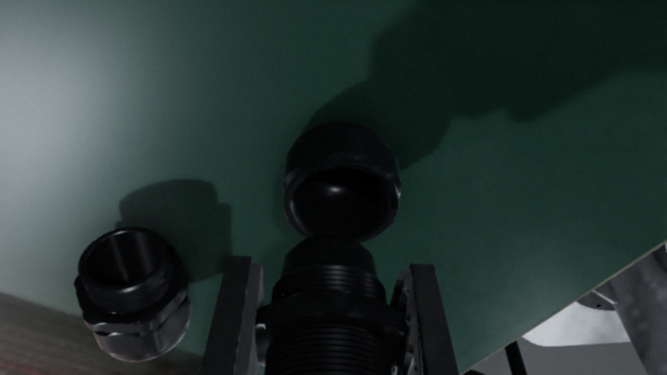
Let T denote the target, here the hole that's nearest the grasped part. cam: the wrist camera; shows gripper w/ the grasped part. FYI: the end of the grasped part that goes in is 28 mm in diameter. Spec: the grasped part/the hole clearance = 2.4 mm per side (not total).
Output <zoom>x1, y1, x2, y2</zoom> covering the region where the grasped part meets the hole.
<zoom>180, 35, 520, 375</zoom>
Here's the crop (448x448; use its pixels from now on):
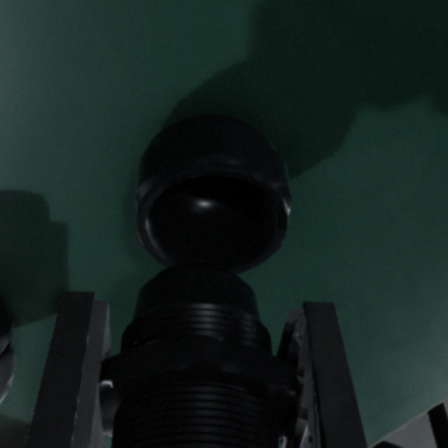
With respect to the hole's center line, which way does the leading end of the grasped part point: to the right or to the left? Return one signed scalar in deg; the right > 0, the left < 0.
+1
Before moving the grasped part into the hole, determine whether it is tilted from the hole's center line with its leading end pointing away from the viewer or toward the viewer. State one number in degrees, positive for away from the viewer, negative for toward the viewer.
-7
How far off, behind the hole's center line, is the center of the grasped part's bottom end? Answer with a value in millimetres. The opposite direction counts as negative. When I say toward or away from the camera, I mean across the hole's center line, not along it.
+1.5
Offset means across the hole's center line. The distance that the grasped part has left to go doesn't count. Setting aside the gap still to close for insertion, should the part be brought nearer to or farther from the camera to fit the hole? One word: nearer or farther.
nearer
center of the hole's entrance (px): (212, 227)
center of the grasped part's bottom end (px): (196, 286)
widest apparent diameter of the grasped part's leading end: 97 px
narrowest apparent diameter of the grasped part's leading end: 55 px
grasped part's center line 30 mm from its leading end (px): (195, 409)
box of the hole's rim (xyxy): [147, 177, 278, 271]
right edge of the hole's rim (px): (279, 225)
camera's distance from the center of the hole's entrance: 17.0 cm
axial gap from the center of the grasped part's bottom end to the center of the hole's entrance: 17.9 mm
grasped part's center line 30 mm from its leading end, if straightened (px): (198, 401)
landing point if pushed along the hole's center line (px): (196, 232)
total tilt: 7 degrees
